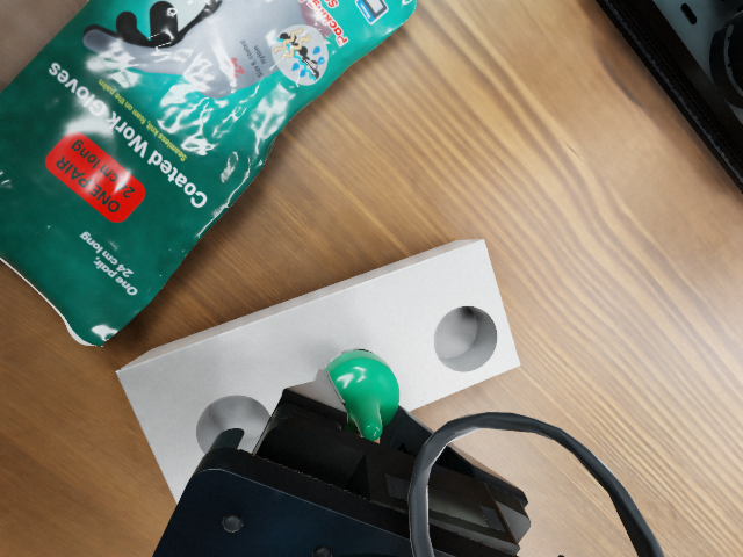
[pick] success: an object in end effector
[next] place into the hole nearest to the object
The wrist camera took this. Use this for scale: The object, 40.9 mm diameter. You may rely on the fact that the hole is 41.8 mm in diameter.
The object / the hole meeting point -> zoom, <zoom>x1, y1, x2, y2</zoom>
<zoom>280, 270, 460, 450</zoom>
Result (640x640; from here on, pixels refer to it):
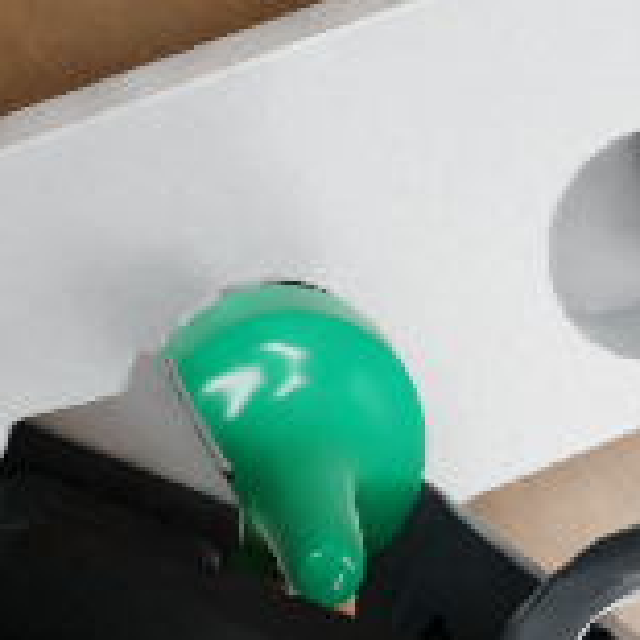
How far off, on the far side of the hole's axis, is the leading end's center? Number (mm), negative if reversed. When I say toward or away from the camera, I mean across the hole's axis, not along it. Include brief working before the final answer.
Leading end at (276, 420), hole at (268, 400)
Gap along the axis ≈ 22.6 mm
Pushed straight in, it lands at (260, 366)
Its miss has a component of 35.2 px to the near side
Scale that way ≈ 5.75 px/mm
Offset = 35.2 / 5.75 = 6.1 mm
Answer: -6.1
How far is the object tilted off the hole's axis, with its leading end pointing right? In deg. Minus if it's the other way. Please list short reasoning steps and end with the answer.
Leading end at (276, 420)
30 mm back along its center line: (305, 509)
If it were straight, that would be at (304, 514)
The difference has a component of 2.8 px right
At about 8.06 px/mm, that's 2.8 / 8.06 = 0.3 mm
Its rear end leans asin(0.3 / 30) = 1° that way, so its leading end points left
Answer: -1
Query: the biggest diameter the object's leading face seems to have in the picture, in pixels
279
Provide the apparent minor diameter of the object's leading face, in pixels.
261
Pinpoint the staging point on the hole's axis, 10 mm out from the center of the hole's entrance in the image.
(275, 424)
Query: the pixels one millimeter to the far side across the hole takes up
5.7
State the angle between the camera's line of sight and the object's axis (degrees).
22
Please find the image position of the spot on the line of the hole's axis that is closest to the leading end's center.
(285, 458)
